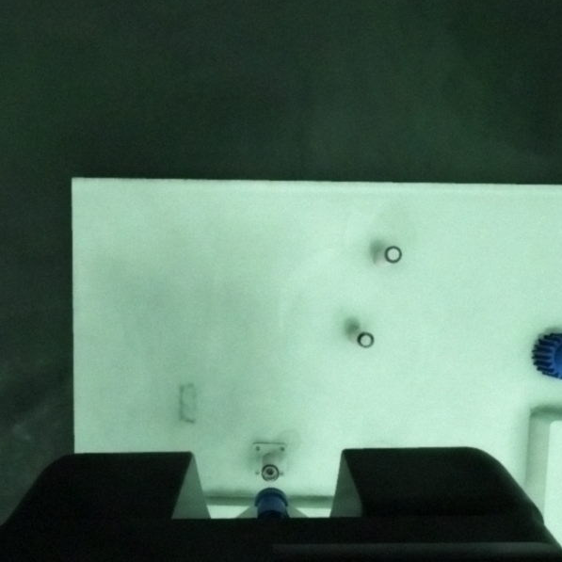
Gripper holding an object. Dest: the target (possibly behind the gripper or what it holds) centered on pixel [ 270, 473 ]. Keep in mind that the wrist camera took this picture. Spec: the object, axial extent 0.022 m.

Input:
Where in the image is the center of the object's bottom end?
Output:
[271, 502]

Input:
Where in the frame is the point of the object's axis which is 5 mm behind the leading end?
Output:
[271, 509]

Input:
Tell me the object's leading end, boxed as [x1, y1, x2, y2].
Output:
[254, 486, 288, 517]

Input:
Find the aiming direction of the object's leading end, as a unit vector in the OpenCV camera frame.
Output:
[0.03, -0.15, 0.99]

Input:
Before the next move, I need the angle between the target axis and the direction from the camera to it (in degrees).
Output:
24.8 degrees

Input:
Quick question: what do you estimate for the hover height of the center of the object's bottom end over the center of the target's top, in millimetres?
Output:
18.2 mm

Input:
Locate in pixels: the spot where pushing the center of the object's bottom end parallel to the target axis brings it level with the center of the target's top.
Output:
[270, 482]

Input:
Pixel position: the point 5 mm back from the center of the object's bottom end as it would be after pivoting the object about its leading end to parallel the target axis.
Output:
[271, 508]

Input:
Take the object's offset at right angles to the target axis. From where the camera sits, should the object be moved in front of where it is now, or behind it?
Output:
in front

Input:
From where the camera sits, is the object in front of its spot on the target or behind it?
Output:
behind
